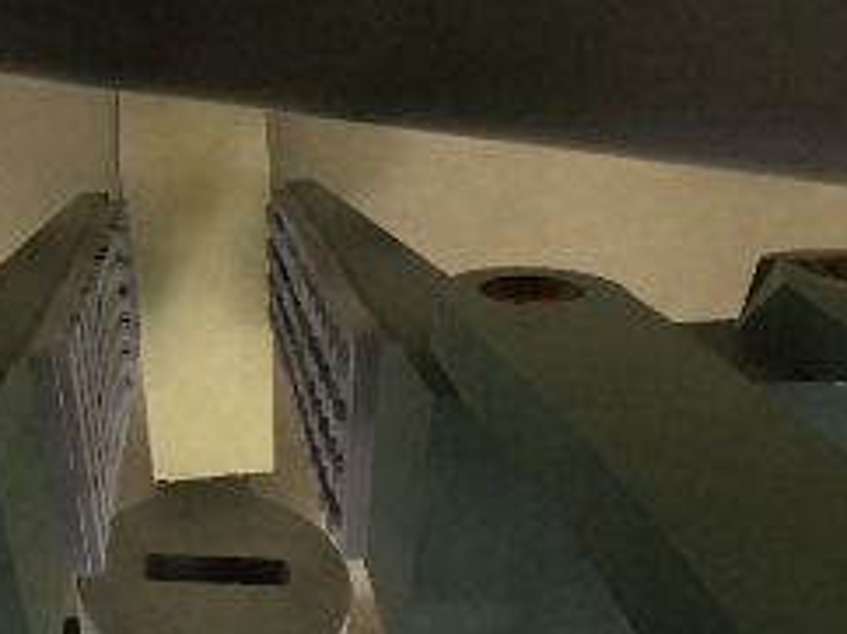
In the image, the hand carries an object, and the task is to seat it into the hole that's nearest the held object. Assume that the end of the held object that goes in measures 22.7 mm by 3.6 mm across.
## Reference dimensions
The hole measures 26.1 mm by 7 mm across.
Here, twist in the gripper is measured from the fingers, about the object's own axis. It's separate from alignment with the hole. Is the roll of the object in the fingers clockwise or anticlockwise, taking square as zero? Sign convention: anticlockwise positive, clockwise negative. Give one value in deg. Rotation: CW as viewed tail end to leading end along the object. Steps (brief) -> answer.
Across its leading end, its midline runs from (153, 480) to (272, 468)
Square in the fingers, that would run from (153, 478) to (273, 470)
So it's rolled about 5° anticlockwise
Answer: 5

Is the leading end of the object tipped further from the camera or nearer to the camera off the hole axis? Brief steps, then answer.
If it were straight, the object would be seen about 54° from end-on
It's seen about 60° from end-on
Its tail end leans 60 - 54 = 6° further from the camera, so its leading end points nearer to the camera
Answer: nearer

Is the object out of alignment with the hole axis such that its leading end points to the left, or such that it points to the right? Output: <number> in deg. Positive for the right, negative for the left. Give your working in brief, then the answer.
Leading end at (213, 474)
50 mm back along its center line: (195, 189)
If it were straight, that would be at (234, 197)
The difference has a component of 40.2 px to the left
At about 6.69 px/mm, that's 40.2 / 6.69 = 6.0 mm
Its tail end leans asin(6.0 / 50) = 7° that way, so its leading end points to the right
Answer: 7

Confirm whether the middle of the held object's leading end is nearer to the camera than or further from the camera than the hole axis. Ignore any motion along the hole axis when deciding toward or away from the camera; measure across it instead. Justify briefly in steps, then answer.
Leading end at (213, 474), hole at (215, 569)
Gap along the axis ≈ 8.5 mm
Pushed straight in, it lands at (211, 510)
Its miss has a component of 58.8 px further from the camera
Scale that way ≈ 3.51 px/mm
Offset = 58.8 / 3.51 = 16.8 mm
Answer: further

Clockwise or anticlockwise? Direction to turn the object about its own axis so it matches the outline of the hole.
clockwise

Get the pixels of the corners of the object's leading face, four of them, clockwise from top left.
(153, 476), (271, 463), (274, 472), (154, 485)

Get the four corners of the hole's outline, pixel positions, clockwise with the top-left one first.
(143, 553), (287, 559), (291, 586), (140, 580)
